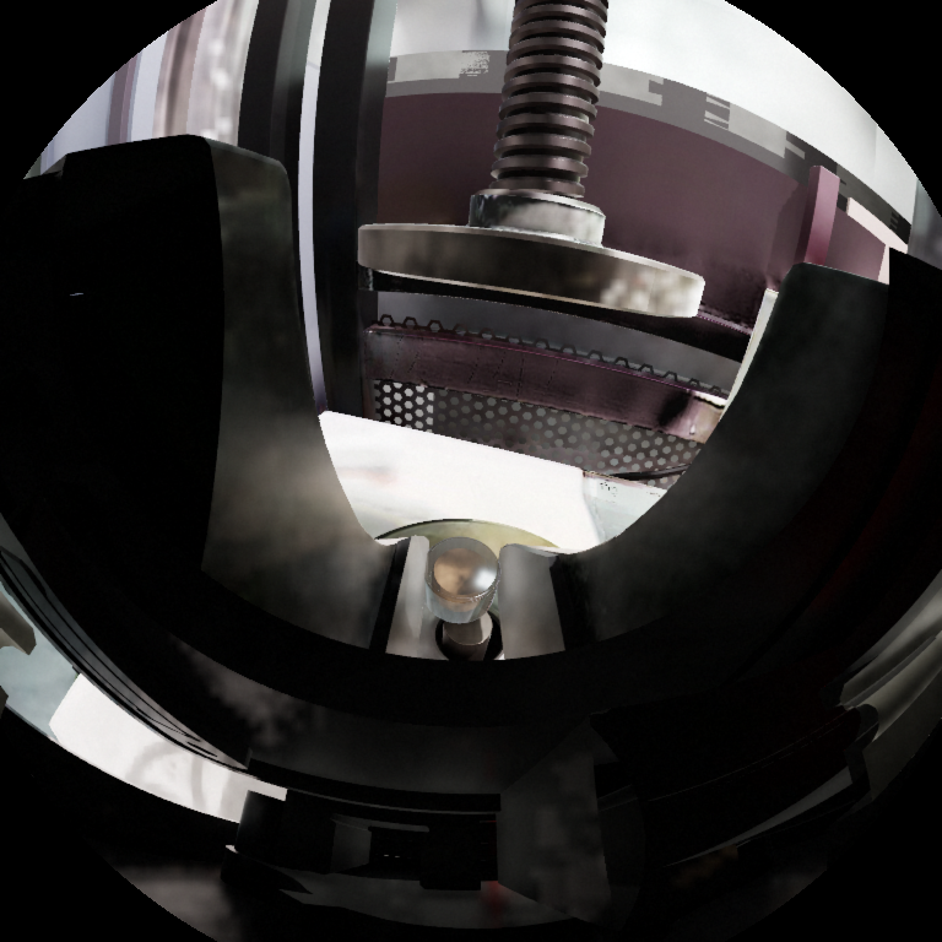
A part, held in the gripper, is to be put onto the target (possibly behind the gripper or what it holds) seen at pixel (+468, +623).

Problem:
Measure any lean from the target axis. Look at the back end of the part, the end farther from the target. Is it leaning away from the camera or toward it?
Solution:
Toward it

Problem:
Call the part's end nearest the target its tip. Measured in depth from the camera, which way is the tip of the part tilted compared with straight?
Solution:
Away from the camera

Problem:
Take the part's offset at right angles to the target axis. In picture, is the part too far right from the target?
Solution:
No

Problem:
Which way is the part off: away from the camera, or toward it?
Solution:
away
